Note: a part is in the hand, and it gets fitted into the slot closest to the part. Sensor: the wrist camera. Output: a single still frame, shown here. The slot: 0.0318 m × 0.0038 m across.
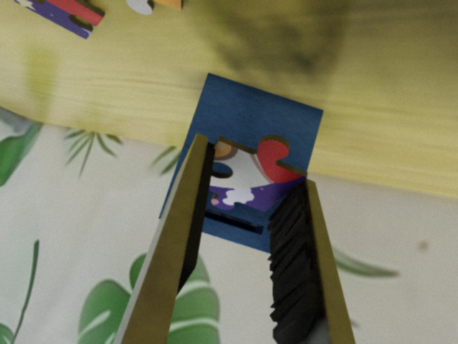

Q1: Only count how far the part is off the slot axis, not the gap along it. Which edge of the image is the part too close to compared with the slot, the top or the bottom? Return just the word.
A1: top
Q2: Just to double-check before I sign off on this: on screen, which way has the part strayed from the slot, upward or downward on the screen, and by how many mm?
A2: Upward, 5 mm
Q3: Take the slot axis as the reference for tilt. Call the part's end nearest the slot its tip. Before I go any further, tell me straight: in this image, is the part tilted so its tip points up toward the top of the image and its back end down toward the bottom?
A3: No
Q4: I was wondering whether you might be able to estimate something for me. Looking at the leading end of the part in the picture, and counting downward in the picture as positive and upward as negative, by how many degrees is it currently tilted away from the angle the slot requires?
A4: +18°
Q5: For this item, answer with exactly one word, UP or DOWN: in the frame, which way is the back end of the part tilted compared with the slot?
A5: UP
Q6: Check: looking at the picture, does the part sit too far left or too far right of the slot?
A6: Too far left
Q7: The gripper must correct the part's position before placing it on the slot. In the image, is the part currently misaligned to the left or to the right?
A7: To the left
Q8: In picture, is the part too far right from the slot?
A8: No
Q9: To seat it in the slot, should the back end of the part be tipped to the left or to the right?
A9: left
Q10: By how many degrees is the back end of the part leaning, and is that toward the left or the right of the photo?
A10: 17°, toward the right.
